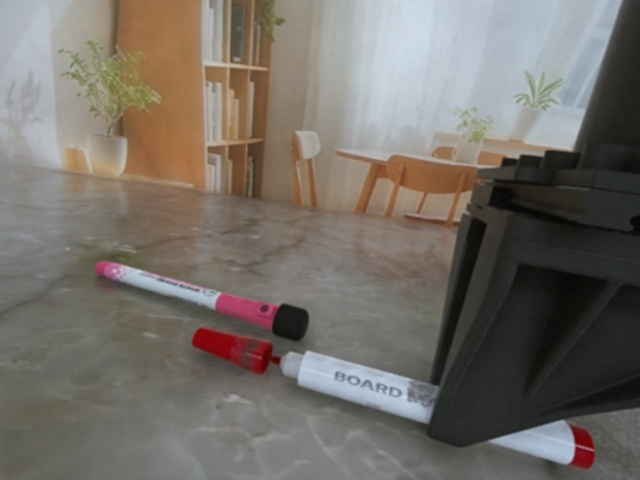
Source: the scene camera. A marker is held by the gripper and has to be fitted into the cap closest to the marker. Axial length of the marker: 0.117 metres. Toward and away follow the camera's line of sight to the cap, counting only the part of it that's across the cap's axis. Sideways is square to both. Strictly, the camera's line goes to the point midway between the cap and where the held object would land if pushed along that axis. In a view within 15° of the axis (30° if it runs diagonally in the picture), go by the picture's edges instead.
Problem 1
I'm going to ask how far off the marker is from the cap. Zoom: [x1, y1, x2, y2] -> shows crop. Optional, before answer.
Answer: [230, 290, 340, 400]
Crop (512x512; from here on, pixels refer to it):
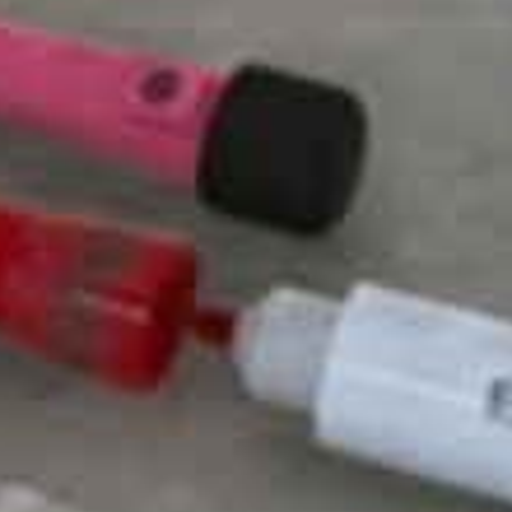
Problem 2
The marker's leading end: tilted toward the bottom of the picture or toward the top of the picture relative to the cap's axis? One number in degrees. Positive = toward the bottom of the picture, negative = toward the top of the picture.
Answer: 2
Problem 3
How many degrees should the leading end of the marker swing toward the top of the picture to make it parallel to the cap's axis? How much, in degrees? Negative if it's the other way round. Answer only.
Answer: 2
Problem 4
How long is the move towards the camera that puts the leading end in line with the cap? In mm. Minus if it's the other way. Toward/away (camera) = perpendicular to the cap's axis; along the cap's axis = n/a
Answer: 0.4
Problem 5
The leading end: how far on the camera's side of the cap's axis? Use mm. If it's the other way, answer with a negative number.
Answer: -0.4
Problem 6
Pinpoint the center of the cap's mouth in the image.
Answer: (169,320)
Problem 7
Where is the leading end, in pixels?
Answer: (186,318)
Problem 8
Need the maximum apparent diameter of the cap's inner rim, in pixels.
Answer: 149
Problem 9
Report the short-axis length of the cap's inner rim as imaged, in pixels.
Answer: 39
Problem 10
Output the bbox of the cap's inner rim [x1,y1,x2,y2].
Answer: [138, 250, 199, 392]
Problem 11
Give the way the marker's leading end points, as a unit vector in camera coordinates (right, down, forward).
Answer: [-0.96, -0.18, 0.22]
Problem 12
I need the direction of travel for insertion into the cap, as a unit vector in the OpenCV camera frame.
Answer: [-0.95, -0.21, 0.23]
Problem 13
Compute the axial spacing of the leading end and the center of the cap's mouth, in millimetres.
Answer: 1.3
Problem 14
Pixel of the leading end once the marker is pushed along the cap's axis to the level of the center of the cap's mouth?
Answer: (173,314)
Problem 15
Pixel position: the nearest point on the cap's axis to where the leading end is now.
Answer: (182,324)
